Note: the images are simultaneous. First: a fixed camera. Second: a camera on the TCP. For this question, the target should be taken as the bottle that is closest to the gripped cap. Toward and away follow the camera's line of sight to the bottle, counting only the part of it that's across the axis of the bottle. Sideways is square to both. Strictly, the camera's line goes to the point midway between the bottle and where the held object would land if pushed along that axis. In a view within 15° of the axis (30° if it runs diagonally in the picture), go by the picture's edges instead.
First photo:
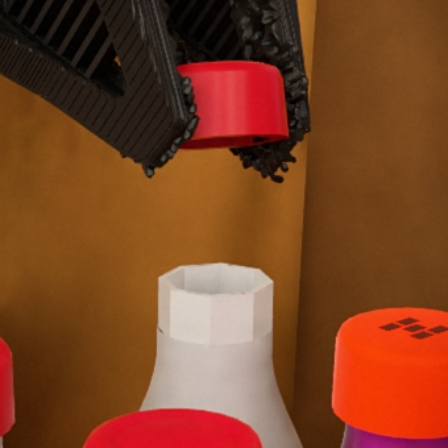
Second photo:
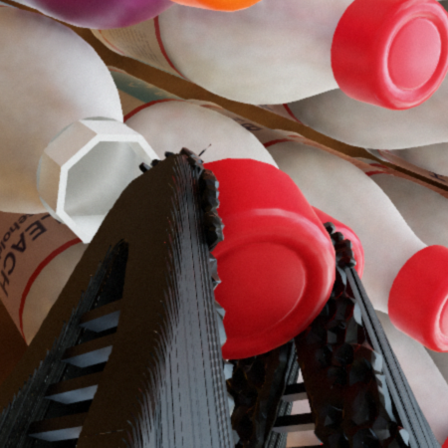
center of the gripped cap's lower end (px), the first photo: [216, 142]
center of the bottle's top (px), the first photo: [216, 279]
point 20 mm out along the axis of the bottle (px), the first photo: [218, 188]
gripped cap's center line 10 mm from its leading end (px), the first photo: [212, 93]
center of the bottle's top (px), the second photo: [112, 189]
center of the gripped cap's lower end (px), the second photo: [222, 235]
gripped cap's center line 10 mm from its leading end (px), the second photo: [241, 274]
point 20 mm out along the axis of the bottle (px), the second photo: [158, 226]
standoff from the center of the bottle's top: 3.11 cm
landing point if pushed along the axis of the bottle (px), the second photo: [141, 176]
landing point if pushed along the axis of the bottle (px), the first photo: [213, 288]
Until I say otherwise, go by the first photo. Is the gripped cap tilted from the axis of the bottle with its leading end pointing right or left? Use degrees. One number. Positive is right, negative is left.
6
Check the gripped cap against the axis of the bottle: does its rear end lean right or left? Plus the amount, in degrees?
left, 6°
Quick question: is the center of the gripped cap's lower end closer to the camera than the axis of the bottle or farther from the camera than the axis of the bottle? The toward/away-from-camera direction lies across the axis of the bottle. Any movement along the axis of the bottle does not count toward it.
closer
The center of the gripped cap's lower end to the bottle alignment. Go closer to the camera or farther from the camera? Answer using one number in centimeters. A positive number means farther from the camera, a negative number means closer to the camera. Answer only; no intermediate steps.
0.63
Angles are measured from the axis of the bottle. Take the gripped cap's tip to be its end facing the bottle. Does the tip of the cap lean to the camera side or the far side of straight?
It leans to the camera side, by 18°.
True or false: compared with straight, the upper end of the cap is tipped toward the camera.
False
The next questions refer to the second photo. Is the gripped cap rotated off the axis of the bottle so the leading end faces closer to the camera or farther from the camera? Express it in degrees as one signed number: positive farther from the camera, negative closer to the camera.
4
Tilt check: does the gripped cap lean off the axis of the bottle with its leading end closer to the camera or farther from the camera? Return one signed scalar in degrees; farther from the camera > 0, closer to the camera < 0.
4
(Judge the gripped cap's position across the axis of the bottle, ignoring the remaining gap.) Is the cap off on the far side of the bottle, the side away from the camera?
Yes
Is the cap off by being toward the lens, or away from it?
Away from the lens, 3.4 mm.
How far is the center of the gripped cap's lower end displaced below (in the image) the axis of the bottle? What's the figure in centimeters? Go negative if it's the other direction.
-0.53
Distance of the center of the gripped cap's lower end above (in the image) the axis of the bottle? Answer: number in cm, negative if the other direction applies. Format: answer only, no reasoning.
0.53
